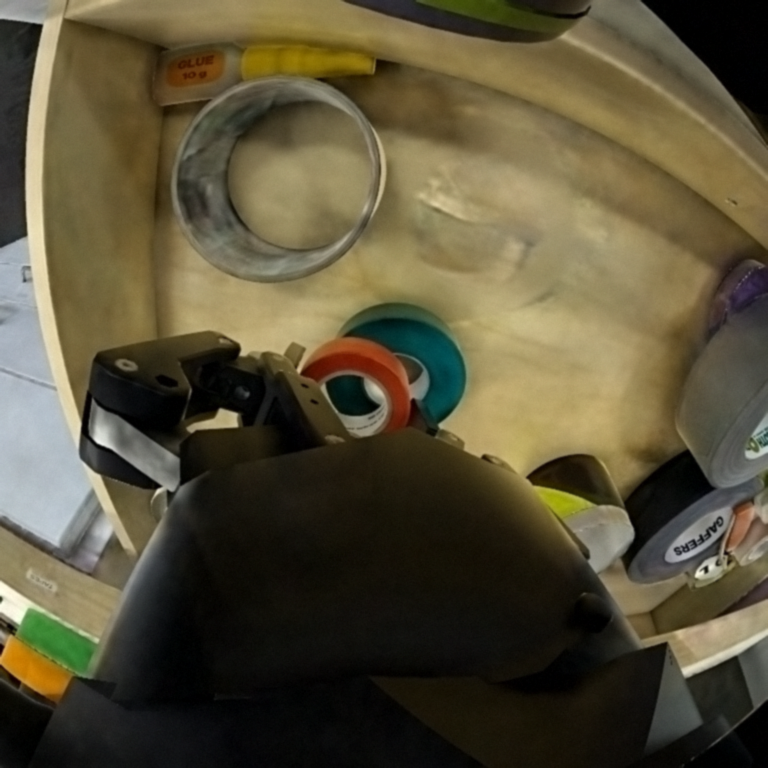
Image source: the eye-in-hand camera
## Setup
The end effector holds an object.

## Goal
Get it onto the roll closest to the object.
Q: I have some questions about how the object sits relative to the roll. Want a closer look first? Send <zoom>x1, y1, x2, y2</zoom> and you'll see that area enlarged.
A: <zoom>170, 150, 570, 550</zoom>
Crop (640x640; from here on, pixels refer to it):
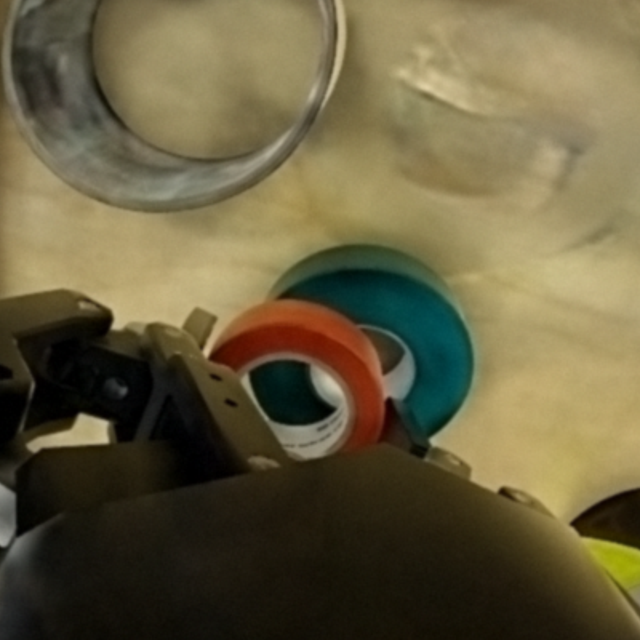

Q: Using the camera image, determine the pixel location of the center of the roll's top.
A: (360, 373)

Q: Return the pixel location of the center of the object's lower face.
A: (294, 380)

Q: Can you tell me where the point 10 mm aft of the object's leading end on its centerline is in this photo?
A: (291, 396)

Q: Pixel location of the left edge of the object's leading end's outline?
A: (207, 372)

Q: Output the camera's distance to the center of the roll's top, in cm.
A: 19.2 cm

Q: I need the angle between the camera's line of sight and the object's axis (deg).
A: 29°

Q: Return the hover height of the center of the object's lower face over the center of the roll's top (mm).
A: 10.8 mm

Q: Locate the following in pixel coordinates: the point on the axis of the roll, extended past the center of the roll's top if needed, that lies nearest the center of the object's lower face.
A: (360, 393)

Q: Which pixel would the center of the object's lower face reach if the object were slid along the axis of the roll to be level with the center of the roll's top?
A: (297, 361)

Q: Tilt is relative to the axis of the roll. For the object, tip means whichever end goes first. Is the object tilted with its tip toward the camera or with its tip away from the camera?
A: It's tilted 6° with its tip away from the camera.

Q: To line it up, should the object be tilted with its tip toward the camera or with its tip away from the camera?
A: Tilt it 6° with its tip toward the camera.

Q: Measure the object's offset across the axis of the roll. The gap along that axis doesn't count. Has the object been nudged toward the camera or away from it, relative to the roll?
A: Toward it

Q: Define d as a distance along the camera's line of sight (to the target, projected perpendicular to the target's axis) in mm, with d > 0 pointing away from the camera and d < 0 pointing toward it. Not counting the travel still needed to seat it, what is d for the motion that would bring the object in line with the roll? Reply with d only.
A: 2.2

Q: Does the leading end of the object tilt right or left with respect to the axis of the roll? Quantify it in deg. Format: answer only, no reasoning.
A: left, 1°

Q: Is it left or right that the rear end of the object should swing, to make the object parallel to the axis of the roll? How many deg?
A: left, 1°

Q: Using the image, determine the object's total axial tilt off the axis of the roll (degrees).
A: 6°
